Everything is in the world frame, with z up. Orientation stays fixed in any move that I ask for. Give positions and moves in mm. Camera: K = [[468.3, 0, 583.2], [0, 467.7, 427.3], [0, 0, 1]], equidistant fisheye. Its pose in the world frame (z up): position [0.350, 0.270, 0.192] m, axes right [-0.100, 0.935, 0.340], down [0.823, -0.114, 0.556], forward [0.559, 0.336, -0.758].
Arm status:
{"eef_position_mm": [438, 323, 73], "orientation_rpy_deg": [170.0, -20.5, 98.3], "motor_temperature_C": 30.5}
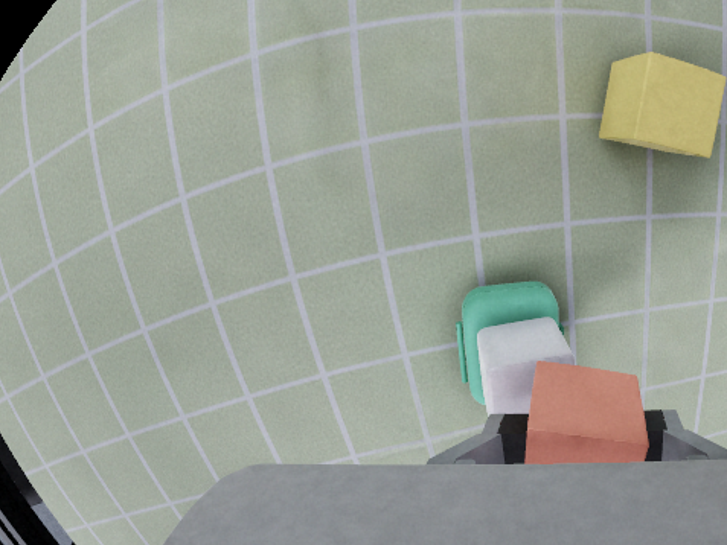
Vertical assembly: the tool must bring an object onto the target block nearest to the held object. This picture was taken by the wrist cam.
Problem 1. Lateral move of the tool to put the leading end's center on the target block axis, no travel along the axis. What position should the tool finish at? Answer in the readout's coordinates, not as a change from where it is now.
[440, 308, 73]
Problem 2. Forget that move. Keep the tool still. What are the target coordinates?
[438, 323, 73]
